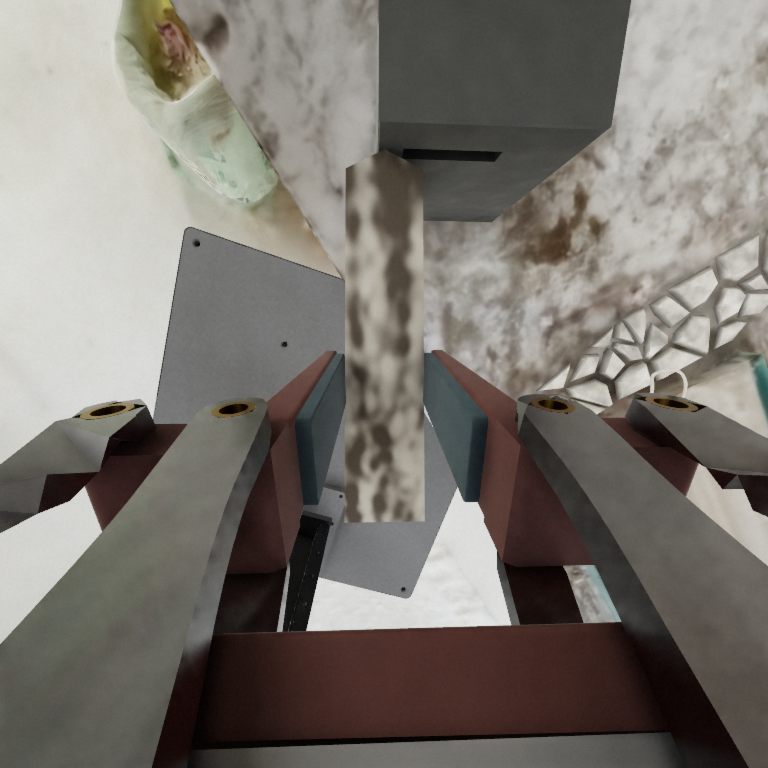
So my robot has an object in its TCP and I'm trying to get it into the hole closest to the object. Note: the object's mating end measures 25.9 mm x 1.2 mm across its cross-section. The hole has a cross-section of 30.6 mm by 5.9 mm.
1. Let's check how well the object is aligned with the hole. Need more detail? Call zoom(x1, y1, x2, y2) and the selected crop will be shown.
zoom(130, 80, 560, 510)
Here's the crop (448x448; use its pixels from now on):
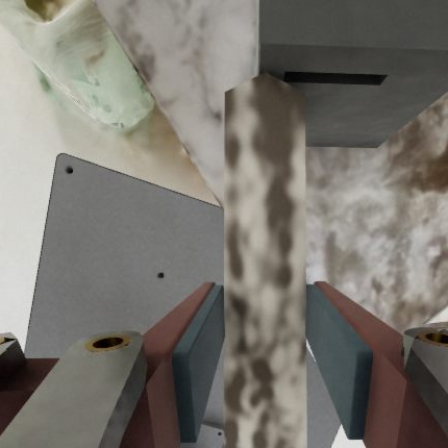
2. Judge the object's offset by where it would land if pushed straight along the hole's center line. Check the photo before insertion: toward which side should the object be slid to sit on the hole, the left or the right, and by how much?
The right, 20.7 mm
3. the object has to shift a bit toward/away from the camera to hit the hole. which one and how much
away, 4.8 mm
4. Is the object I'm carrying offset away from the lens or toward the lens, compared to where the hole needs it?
It's offset toward the lens.
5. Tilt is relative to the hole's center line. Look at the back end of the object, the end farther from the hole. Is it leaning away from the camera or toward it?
Away
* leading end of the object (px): (264, 73)
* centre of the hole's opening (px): (334, 78)
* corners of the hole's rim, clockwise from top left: (285, 71), (388, 74), (379, 85), (283, 82)
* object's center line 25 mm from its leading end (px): (265, 166)
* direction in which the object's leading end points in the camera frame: [0.00, -0.95, -0.30]
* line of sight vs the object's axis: 69°
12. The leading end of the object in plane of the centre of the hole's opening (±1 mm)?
yes
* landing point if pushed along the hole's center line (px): (264, 72)
